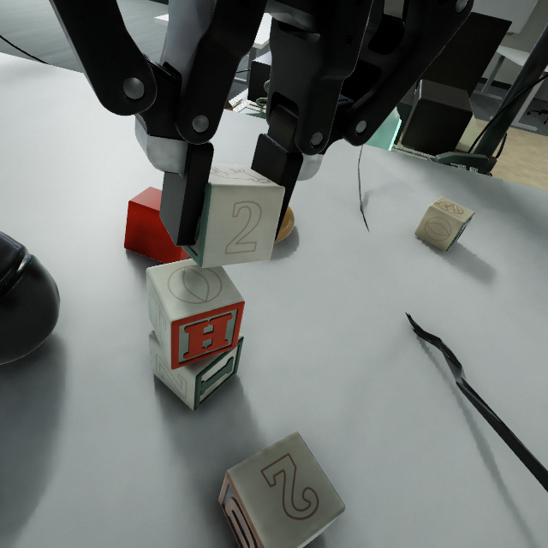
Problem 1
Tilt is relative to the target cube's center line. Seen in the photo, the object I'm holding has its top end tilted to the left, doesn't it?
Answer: No
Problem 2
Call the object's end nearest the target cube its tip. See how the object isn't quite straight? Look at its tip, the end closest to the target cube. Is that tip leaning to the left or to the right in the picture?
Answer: Left
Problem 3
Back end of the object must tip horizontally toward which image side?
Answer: Left
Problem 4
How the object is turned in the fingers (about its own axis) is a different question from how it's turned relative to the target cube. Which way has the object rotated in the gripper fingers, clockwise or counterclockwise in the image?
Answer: Counterclockwise
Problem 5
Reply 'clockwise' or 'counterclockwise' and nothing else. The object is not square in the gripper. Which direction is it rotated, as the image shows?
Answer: counterclockwise
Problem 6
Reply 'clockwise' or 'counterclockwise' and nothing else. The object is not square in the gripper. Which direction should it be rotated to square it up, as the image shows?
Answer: clockwise
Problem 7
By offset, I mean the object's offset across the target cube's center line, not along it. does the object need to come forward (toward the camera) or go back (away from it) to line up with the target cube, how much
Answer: forward, 12 mm
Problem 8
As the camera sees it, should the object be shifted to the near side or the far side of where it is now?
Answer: the near side
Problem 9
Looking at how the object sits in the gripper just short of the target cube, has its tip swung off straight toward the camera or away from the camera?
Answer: Its tip has swung 14° toward the camera.
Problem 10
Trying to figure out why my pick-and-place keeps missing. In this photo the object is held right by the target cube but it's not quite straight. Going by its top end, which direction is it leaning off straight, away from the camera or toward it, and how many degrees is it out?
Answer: Away from the camera, 14°
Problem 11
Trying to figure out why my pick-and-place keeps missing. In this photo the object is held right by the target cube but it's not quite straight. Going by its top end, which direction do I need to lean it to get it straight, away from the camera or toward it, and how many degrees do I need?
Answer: Toward the camera, 14°
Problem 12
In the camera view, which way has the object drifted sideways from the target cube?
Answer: To the right
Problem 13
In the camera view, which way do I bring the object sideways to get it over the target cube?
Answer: To the left
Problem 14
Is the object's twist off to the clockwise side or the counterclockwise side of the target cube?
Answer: counterclockwise
